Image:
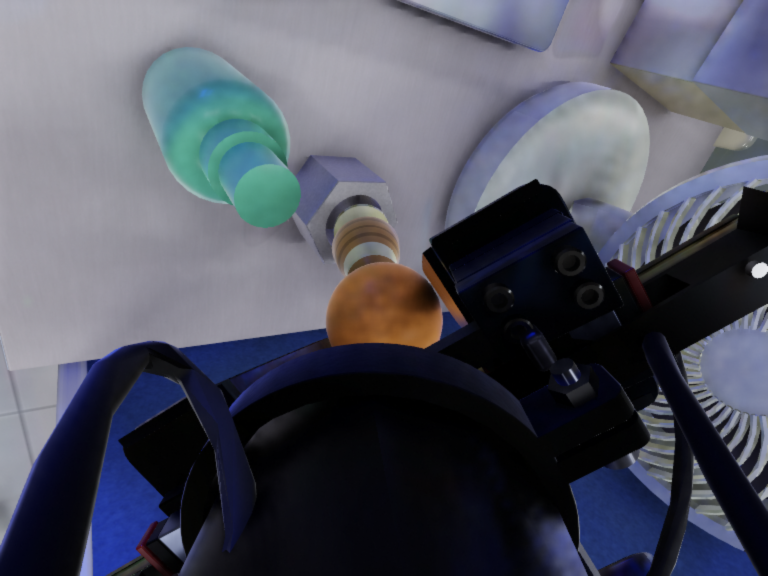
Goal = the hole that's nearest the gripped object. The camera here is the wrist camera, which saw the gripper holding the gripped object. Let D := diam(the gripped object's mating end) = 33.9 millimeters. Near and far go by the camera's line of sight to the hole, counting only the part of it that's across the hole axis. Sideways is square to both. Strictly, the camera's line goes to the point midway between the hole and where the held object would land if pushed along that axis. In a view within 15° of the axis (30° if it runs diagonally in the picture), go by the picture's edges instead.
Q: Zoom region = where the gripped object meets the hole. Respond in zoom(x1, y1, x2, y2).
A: zoom(310, 70, 610, 370)
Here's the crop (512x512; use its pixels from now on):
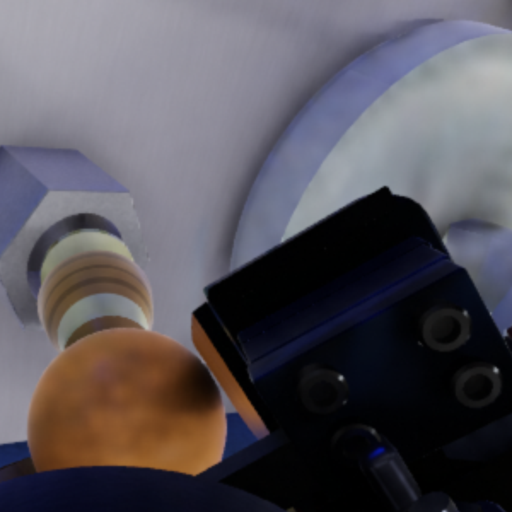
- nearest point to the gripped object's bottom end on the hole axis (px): (86, 273)
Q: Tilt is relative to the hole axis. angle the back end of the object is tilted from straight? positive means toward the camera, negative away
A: +16.3°
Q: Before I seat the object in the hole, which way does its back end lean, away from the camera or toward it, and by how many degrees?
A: Toward the camera, by 16.3 degrees.
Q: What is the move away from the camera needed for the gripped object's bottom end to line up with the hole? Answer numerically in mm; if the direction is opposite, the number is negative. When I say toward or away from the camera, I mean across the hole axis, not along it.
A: -0.3
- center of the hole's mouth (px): (76, 263)
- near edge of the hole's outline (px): (44, 231)
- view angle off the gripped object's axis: 25.7°
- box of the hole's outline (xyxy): [26, 213, 123, 310]
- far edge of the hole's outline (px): (105, 292)
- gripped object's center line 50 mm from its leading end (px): (108, 354)
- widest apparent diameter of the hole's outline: 107 px
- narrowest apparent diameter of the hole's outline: 85 px
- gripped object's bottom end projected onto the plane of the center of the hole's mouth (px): (77, 263)
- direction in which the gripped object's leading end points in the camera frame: [-0.15, -0.53, 0.83]
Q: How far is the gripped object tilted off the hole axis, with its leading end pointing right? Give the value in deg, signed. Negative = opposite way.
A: +12.7
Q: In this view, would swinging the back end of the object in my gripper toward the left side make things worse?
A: Yes
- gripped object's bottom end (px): (87, 273)
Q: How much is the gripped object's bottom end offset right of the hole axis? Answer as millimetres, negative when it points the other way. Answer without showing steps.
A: +0.4
